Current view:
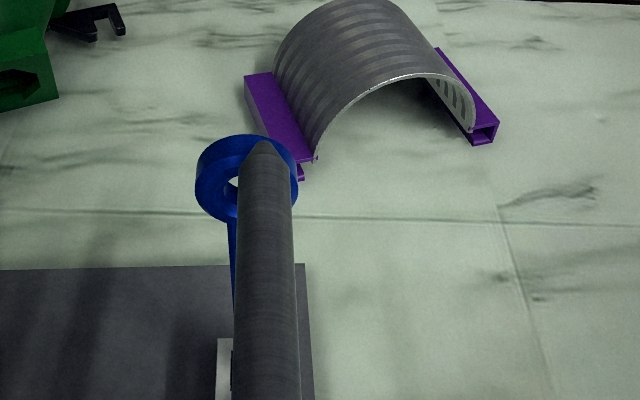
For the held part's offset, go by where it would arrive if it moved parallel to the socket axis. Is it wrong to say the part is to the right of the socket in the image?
No

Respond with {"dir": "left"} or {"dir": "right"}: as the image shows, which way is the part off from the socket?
{"dir": "right"}

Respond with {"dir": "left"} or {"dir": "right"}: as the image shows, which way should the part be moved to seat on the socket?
{"dir": "left"}

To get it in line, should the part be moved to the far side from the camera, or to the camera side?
To the far side from the camera, 19.9 mm.
